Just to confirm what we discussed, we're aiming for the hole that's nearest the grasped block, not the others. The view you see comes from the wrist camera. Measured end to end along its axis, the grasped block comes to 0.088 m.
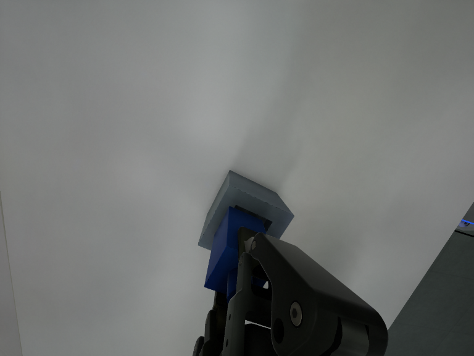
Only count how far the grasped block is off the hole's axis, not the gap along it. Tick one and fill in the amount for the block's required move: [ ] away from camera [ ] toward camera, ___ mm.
Away from camera, 5.0 mm
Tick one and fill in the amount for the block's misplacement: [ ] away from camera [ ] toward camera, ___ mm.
Toward camera, 5.0 mm
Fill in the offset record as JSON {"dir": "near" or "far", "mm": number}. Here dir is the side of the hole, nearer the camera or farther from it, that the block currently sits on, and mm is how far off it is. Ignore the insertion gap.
{"dir": "near", "mm": 5.0}
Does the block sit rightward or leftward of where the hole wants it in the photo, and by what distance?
Leftward, 8.2 mm
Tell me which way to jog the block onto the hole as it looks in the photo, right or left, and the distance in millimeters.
Right, 8.2 millimeters
